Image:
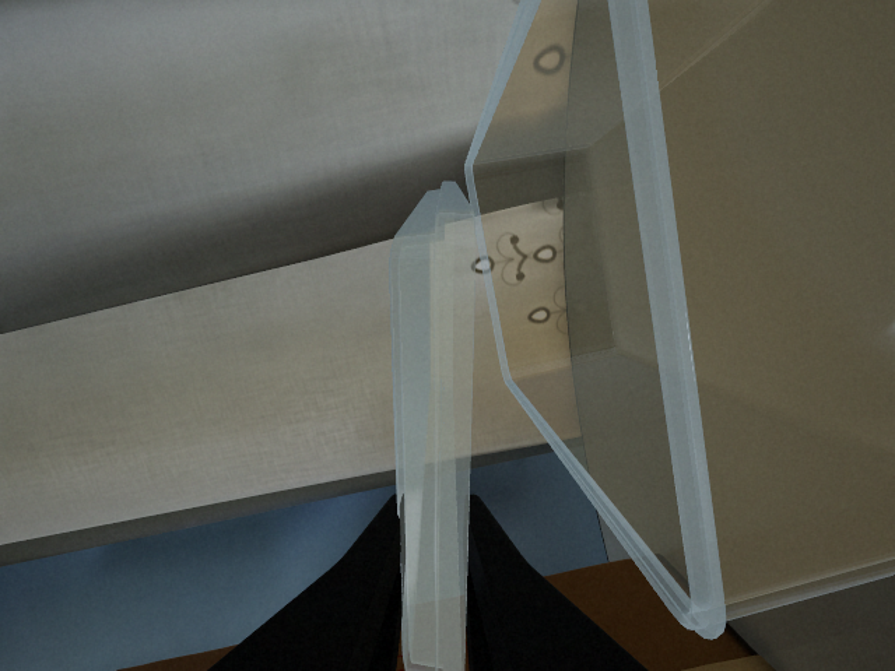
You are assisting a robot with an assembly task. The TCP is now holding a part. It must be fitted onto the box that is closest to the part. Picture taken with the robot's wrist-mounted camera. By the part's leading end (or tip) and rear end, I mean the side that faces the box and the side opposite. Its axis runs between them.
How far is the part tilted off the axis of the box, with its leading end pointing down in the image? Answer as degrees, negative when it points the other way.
11.7
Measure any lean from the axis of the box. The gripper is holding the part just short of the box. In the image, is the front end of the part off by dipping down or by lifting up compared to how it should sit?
down
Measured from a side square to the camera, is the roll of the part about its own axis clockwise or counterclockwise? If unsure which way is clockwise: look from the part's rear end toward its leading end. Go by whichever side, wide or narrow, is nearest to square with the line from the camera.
Clockwise
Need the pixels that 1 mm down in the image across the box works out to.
3.4
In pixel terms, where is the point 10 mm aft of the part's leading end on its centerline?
(429, 348)
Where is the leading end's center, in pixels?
(457, 348)
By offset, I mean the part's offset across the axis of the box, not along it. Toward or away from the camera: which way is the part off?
Away from the camera
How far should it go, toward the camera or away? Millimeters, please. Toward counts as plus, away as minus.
+29.0 mm
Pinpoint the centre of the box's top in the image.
(518, 278)
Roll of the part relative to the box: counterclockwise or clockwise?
Clockwise
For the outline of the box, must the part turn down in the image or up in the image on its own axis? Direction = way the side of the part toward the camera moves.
Up
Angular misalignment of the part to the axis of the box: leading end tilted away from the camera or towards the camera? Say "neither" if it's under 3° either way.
neither
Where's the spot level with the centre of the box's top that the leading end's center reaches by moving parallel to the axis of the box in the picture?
(514, 336)
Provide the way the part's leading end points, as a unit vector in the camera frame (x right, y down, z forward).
[1.00, 0.01, 0.01]
